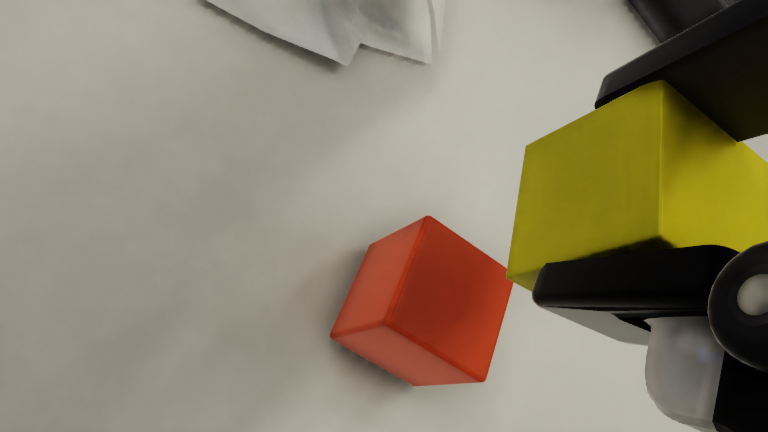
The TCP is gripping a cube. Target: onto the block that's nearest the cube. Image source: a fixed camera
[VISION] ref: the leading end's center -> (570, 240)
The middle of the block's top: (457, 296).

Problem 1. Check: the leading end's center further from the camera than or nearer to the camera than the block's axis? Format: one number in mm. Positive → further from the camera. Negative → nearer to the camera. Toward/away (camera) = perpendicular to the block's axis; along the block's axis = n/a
7.0
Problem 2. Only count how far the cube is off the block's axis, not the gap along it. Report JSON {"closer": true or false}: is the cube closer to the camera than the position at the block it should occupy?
{"closer": false}
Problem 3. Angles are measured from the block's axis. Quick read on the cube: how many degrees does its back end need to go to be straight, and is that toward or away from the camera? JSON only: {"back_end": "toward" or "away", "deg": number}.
{"back_end": "toward", "deg": 1.8}
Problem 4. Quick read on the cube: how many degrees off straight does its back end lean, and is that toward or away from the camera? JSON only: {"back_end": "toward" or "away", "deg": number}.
{"back_end": "away", "deg": 1.8}
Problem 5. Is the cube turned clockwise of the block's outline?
No.
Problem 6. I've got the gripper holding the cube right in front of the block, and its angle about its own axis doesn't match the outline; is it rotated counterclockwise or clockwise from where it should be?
It's rotated 7.9° counterclockwise from where it should be.
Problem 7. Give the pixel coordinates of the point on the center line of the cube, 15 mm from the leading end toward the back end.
(637, 220)
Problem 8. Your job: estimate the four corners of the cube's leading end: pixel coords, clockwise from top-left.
(524, 144), (623, 210), (616, 337), (503, 278)
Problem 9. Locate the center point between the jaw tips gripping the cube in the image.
(604, 206)
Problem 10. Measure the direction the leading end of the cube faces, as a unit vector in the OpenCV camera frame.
[-0.53, 0.28, 0.80]
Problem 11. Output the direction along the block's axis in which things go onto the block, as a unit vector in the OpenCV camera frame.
[-0.50, 0.29, 0.82]
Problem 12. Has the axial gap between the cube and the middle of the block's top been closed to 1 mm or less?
No
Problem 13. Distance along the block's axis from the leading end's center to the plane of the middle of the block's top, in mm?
30.4 mm
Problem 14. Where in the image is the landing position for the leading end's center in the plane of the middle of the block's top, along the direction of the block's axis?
(473, 272)
